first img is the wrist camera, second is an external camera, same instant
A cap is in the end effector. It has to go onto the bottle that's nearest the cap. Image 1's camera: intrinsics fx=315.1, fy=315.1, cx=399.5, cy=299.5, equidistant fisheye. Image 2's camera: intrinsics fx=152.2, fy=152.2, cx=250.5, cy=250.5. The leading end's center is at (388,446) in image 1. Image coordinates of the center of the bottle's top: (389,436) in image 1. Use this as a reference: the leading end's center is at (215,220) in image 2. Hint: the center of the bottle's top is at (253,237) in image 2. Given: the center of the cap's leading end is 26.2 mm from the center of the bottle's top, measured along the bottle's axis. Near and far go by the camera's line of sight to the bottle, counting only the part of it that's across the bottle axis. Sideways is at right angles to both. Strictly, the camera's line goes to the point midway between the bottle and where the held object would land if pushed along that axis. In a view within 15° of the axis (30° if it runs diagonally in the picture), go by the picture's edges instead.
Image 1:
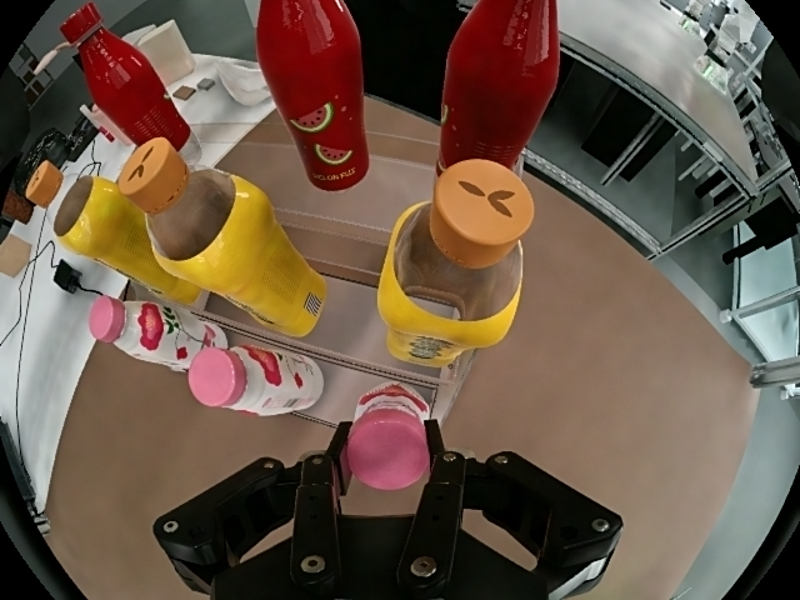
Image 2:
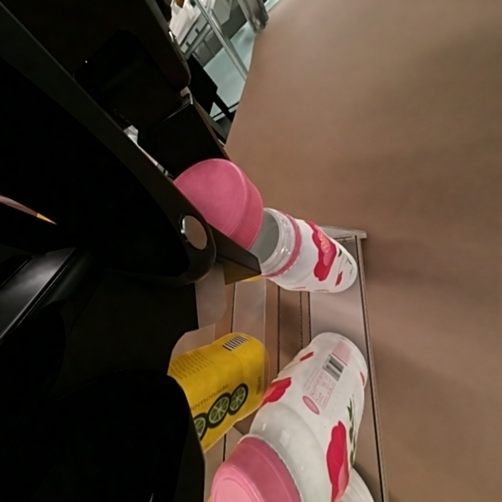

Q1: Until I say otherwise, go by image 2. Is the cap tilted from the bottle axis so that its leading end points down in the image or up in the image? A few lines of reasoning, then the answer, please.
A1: Leading end at (215,220)
10 mm back along its center line: (198,208)
If it were straight, that would be at (193,211)
The difference has a component of 4.6 px up in the image
At about 2.85 px/mm, that's 4.6 / 2.85 = 1.6 mm
Its back end leans asin(1.6 / 10) = 9° that way, so its leading end points down in the image
Answer: down
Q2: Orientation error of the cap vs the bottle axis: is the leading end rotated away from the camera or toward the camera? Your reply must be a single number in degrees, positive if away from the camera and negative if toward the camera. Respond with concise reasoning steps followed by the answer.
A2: If it were straight, the cap would be seen about 56° from end-on
It's seen about 44° from end-on
Its back end leans 56 - 44 = 12° toward the camera, so its leading end points away from the camera
Answer: 12
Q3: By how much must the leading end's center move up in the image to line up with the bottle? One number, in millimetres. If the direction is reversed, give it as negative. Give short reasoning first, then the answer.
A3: Leading end at (215,220), bottle at (253,237)
Gap along the axis ≈ 26.2 mm
Pushed straight on, it lands at (254,236)
Its miss has a component of 1.0 px up in the image
Scale that way ≈ 1.86 px/mm
Offset = 1.0 / 1.86 = 0.5 mm
Answer: -0.5
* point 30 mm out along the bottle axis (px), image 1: (387,446)
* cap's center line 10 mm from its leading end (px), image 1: (387,455)
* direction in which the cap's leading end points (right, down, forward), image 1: [0.01, -0.01, 1.00]
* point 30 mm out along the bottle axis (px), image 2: (207,218)
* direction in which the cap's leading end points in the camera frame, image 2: [0.38, 0.25, 0.89]
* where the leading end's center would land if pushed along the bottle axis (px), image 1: (389,437)
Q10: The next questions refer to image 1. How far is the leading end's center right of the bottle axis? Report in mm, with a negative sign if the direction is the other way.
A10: 0.4
